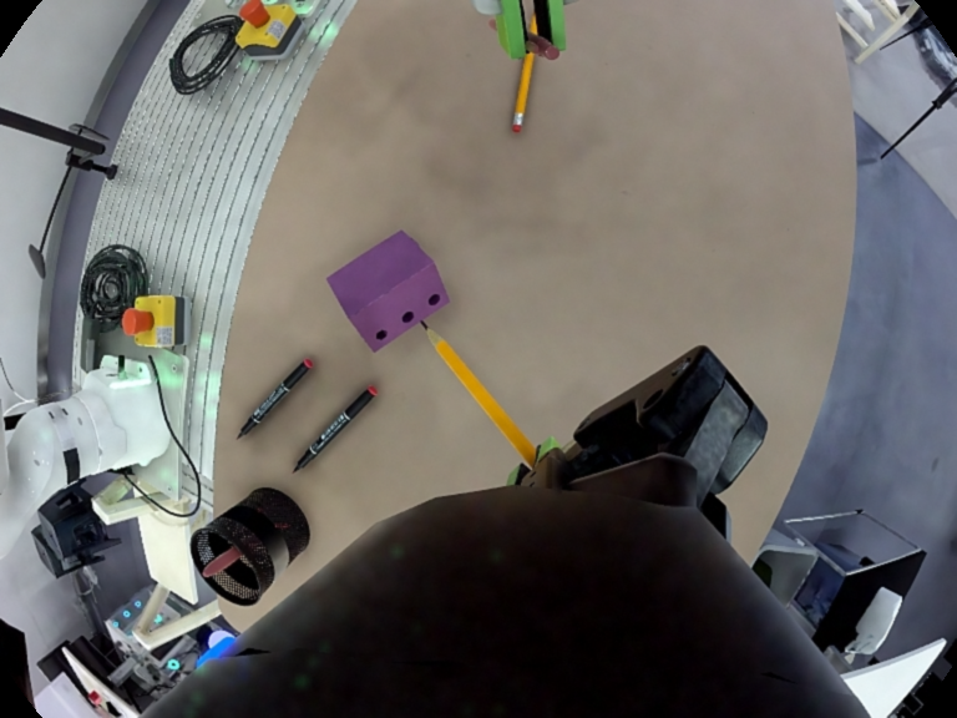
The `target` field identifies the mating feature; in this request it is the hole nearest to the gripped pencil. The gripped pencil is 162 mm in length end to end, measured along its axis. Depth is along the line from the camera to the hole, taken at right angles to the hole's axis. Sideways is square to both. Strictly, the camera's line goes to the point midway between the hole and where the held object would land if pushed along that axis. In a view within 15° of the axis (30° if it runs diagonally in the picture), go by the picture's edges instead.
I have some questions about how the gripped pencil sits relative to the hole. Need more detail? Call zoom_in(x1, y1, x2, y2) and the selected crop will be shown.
zoom_in(350, 260, 480, 390)
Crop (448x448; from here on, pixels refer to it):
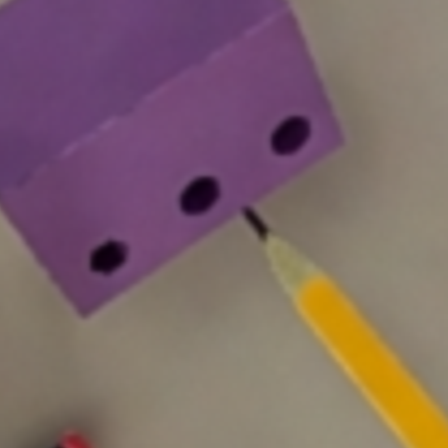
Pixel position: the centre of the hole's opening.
(200, 195)
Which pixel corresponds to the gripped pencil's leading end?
(244, 208)
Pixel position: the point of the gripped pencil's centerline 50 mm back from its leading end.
(388, 386)
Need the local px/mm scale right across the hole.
5.3
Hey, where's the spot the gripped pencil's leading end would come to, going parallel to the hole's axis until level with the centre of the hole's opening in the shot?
(217, 174)
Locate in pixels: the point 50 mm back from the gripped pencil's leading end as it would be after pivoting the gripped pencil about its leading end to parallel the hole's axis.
(390, 390)
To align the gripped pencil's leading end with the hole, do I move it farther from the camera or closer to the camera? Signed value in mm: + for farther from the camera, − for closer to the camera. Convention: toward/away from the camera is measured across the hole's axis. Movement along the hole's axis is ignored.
1.7
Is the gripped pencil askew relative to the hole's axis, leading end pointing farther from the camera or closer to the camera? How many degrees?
Farther, 1°
